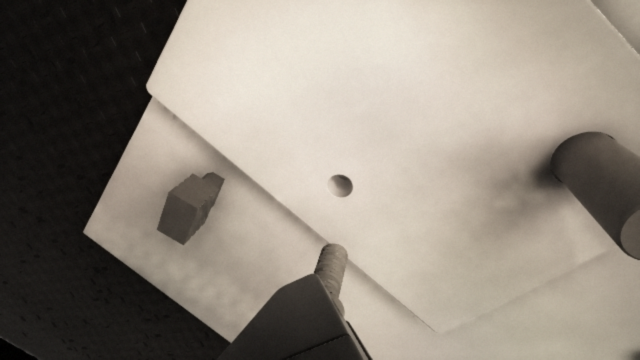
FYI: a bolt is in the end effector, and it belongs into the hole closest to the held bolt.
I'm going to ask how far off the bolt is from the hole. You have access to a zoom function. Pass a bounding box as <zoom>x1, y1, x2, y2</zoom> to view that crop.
<zoom>260, 150, 410, 300</zoom>
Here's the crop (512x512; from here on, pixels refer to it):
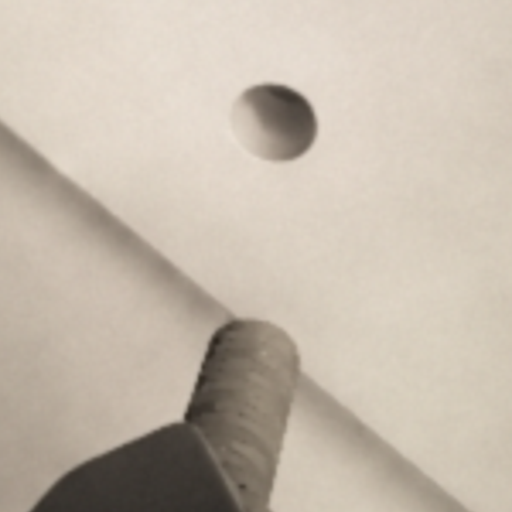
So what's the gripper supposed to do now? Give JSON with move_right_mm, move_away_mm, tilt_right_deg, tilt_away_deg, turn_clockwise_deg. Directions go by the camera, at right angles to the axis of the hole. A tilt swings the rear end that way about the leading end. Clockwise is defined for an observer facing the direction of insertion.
{"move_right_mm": -5.6, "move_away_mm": -8.4, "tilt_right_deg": -1, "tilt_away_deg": 0, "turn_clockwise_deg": 0}
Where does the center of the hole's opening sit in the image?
(272, 124)
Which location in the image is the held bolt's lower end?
(254, 356)
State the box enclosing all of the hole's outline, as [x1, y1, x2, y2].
[230, 85, 314, 162]
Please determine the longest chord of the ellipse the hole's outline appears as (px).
87 px
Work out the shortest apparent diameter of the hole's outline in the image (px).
75 px
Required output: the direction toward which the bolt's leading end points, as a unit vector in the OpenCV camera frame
[0.22, -0.45, 0.86]
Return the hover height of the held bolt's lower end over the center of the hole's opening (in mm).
25.2 mm
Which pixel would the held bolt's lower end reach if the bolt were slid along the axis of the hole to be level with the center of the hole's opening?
(300, 206)
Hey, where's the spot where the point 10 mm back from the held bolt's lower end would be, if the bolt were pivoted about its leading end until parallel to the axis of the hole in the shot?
(230, 435)
